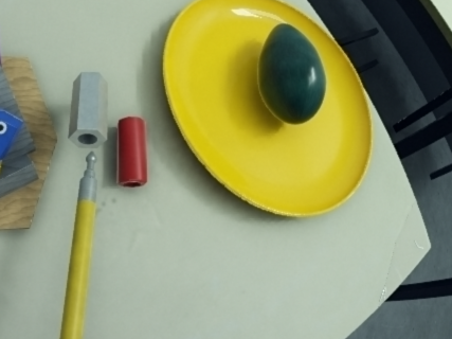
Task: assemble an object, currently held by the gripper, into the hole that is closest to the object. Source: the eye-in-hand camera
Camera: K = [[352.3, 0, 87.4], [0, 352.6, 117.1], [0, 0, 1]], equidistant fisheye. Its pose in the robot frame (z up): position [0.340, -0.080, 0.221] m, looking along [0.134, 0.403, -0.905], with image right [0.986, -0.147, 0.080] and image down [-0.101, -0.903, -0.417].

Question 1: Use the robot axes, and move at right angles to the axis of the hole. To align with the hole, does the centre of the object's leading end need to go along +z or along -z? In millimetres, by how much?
+z, 2.4 mm
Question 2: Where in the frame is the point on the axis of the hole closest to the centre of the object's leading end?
[87, 149]
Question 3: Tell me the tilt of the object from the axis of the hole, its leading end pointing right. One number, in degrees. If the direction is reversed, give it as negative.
3
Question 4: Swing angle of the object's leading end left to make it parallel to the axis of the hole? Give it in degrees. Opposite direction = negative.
3
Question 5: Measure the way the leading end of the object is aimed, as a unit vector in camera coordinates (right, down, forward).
[0.10, -0.78, 0.61]
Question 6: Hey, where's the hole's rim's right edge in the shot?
[97, 139]
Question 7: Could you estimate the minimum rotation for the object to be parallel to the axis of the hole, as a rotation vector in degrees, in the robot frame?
[1, 1, 3]
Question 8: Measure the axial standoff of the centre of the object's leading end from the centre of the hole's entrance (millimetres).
6.2 mm
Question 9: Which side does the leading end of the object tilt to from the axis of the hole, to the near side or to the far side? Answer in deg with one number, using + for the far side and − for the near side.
1
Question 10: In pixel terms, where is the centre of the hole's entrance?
[87, 139]
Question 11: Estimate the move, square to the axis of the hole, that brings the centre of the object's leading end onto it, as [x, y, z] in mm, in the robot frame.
[-2.7, 1.1, 2.4]
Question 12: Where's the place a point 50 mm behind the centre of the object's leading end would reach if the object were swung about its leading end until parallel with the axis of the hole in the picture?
[88, 243]
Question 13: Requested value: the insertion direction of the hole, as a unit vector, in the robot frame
[0.20, 0.96, -0.21]
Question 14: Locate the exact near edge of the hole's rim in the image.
[87, 133]
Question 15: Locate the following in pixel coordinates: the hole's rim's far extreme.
[87, 144]
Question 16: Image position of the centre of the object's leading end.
[92, 151]
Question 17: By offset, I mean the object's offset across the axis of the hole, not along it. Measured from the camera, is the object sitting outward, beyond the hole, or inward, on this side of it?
Outward
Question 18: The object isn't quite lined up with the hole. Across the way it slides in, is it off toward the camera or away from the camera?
away
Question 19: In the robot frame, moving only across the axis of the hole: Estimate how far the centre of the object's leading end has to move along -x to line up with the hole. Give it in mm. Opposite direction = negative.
2.7
